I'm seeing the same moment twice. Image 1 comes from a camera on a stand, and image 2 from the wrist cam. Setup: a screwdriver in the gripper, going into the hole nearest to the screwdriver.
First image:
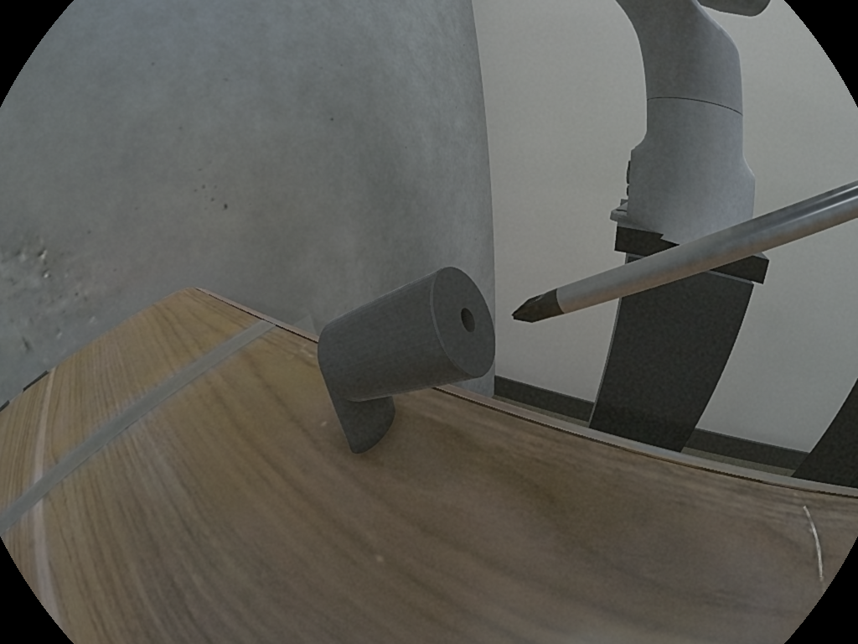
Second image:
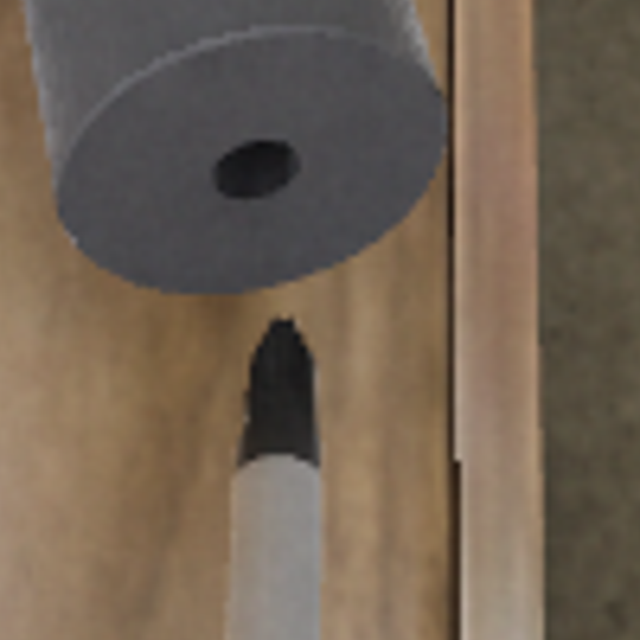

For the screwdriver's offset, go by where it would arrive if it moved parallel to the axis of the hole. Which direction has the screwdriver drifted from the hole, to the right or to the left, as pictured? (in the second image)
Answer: It has drifted to the left.

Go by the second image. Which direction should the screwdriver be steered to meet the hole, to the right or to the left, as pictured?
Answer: It should be steered to the right.

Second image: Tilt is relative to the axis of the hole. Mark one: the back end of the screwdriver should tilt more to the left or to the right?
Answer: right

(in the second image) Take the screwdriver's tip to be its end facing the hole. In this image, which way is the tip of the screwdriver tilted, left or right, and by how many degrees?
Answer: Right, 11.4 degrees

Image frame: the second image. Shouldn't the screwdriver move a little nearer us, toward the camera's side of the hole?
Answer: Yes

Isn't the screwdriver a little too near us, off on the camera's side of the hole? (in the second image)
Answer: No

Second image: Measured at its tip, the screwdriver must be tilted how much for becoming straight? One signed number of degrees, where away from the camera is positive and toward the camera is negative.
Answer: -7.1°

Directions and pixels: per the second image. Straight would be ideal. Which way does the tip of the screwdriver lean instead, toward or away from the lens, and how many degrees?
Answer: Away from the lens, 7.1°

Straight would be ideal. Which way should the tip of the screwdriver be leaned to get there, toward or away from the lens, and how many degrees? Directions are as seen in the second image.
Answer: Toward the lens, 7.1°
